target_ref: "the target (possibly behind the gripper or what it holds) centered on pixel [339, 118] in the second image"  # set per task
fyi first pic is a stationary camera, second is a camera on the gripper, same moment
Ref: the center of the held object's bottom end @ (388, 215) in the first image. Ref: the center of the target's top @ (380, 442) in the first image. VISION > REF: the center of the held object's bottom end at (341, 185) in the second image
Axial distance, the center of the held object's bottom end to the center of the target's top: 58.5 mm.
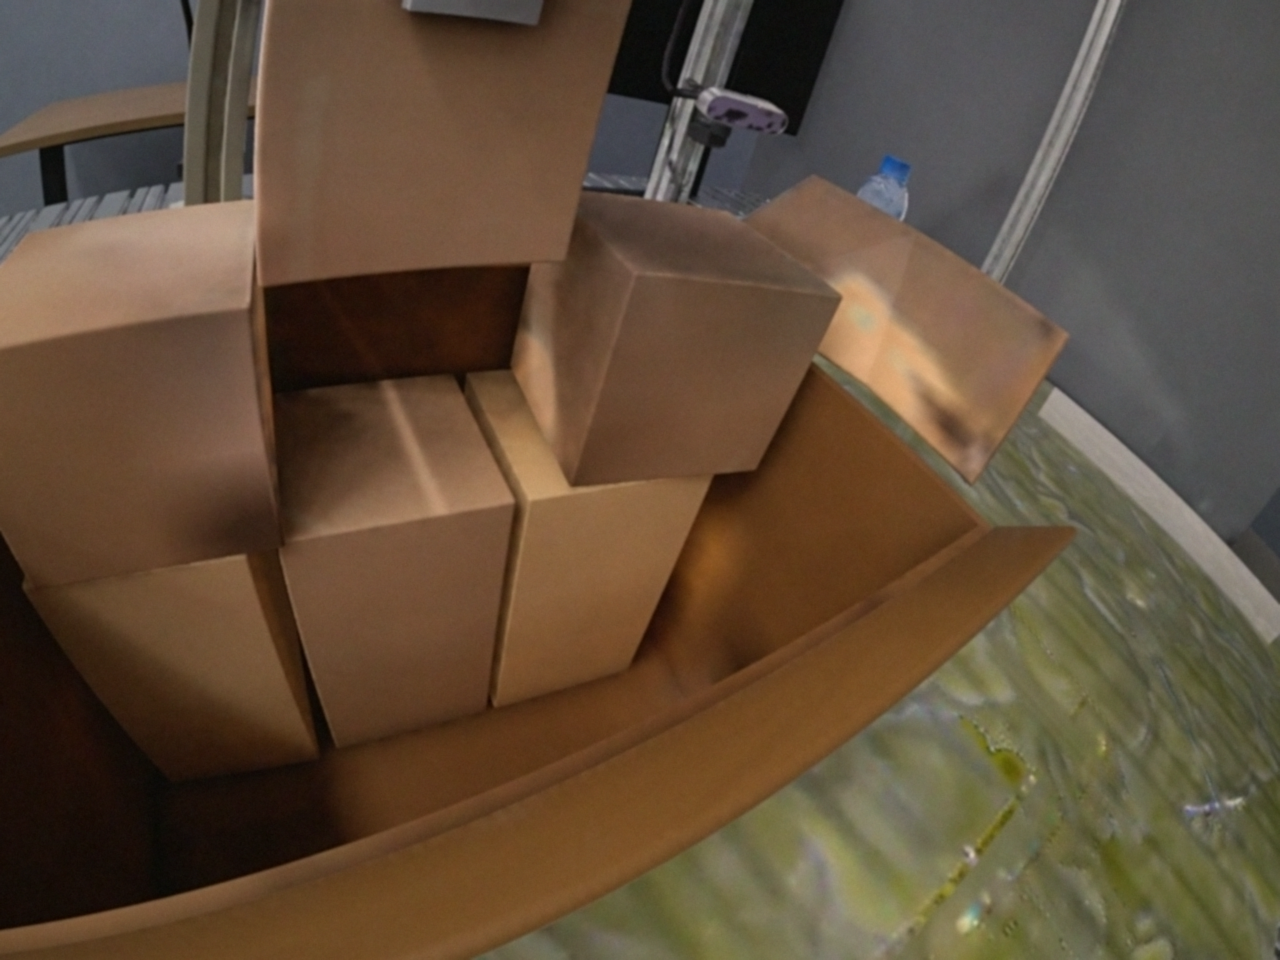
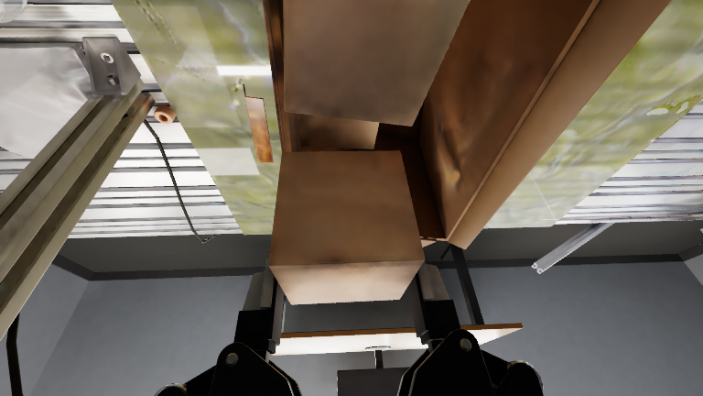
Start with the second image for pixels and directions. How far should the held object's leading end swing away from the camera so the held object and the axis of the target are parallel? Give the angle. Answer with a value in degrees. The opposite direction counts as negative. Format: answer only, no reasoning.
1

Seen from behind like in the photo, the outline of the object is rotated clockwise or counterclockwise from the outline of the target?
counterclockwise

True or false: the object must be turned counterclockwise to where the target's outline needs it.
False

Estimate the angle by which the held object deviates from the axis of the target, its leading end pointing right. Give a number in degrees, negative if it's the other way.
-1

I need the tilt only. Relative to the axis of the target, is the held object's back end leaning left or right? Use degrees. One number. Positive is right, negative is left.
1

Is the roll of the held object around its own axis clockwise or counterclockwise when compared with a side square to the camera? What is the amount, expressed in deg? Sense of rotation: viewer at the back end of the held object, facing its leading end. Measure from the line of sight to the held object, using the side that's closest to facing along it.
clockwise, 2°
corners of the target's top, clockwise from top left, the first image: (270, 392), (454, 372), (518, 501), (283, 542)
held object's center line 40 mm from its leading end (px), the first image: (412, 17)
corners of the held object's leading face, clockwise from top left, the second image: (281, 151), (401, 149), (385, 209), (295, 212)
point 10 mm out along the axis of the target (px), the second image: (340, 127)
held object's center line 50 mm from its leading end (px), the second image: (345, 272)
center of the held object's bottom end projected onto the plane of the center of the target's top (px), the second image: (339, 118)
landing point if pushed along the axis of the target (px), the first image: (379, 442)
